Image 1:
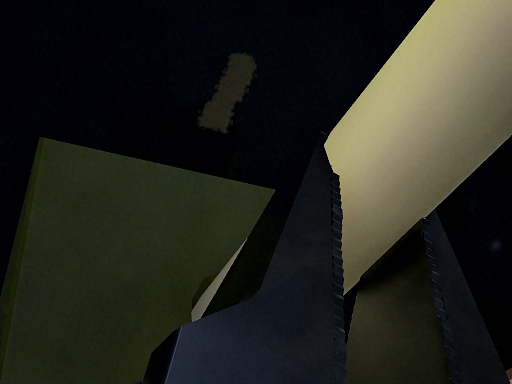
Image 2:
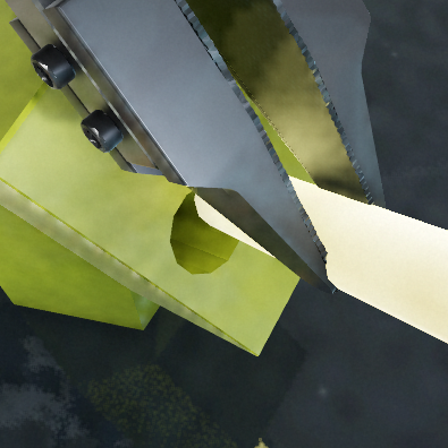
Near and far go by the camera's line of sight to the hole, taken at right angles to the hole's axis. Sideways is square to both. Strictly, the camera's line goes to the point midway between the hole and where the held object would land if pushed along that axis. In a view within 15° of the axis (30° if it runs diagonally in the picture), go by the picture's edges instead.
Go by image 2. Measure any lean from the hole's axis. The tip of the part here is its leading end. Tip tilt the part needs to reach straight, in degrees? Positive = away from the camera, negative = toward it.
-2°
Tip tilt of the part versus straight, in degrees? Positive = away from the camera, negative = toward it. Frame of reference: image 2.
+2°
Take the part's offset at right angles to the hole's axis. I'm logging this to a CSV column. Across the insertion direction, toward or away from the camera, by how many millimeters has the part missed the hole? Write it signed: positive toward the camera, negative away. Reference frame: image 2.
5
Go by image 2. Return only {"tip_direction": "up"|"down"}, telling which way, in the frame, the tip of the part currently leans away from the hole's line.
{"tip_direction": "up"}
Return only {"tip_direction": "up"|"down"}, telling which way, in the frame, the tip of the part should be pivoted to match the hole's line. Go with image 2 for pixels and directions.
{"tip_direction": "down"}
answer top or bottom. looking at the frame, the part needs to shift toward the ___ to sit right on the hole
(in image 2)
bottom
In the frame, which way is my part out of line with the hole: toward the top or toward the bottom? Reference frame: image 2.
top
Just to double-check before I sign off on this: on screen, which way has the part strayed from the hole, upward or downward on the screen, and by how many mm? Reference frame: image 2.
Upward, 8 mm
